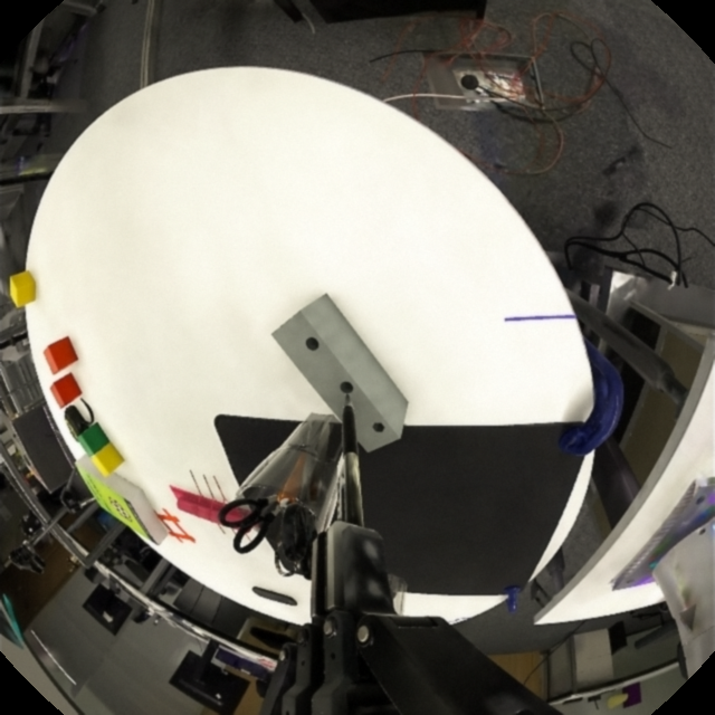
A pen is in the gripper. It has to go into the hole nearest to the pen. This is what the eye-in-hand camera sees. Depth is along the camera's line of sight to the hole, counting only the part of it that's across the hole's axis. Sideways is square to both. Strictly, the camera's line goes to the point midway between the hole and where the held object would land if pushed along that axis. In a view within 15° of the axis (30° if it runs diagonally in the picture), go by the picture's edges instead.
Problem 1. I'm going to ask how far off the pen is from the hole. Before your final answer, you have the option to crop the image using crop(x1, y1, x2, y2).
crop(270, 350, 390, 470)
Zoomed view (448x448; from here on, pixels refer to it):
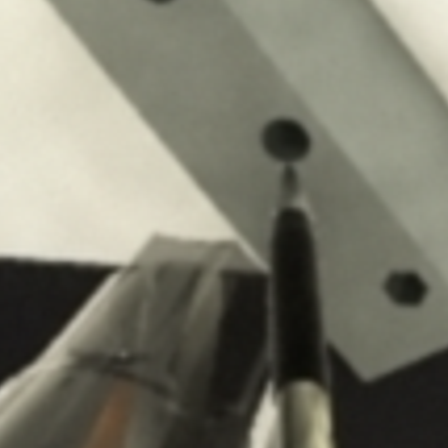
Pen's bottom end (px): (289, 167)
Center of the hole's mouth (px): (285, 140)
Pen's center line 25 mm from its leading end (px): (292, 239)
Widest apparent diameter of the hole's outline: 51 px
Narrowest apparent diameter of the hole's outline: 42 px
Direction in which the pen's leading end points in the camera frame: [-0.05, -0.40, 0.91]
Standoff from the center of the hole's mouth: 4.9 mm
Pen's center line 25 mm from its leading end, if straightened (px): (250, 237)
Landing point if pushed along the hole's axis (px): (296, 155)

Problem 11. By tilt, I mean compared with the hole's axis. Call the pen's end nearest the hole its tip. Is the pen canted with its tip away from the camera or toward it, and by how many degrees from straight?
Tip away from the camera, 8.3°

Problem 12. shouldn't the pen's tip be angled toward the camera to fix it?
yes

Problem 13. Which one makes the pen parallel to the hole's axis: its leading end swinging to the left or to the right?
Right

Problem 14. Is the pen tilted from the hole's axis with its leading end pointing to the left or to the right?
Left
